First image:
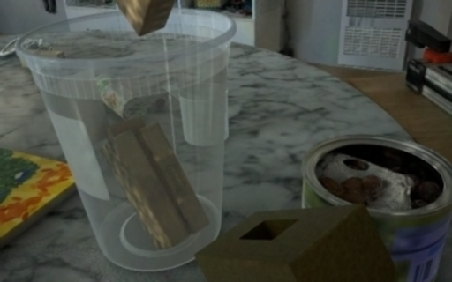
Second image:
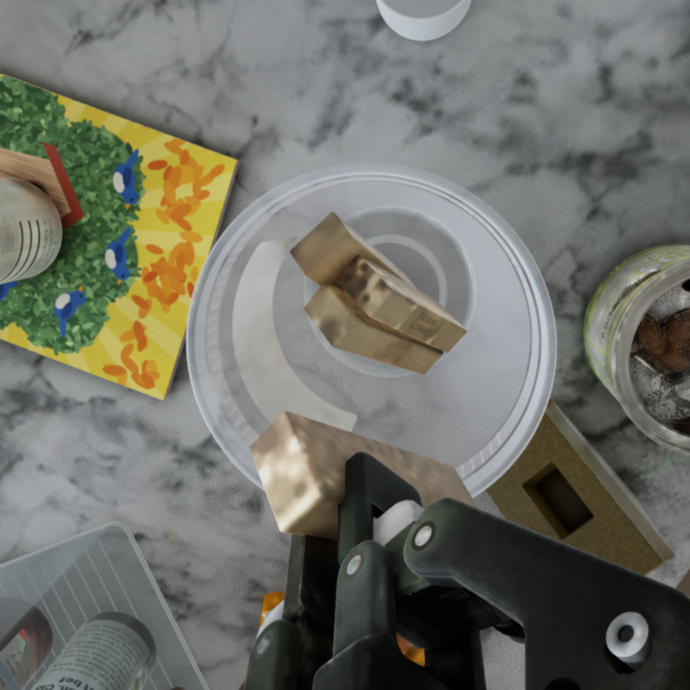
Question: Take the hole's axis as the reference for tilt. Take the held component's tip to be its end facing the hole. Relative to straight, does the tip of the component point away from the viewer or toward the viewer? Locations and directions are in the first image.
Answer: toward
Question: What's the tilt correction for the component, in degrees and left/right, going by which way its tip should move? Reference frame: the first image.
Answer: 7.9° left
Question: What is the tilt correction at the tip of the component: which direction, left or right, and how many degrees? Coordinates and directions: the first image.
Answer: Left, 7.9°
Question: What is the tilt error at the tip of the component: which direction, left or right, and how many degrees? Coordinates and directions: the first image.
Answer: Right, 7.9°
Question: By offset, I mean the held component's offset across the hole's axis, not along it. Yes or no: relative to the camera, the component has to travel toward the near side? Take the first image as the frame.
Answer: No
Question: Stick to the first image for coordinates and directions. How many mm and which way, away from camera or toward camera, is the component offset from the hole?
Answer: 2.5 mm toward the camera.
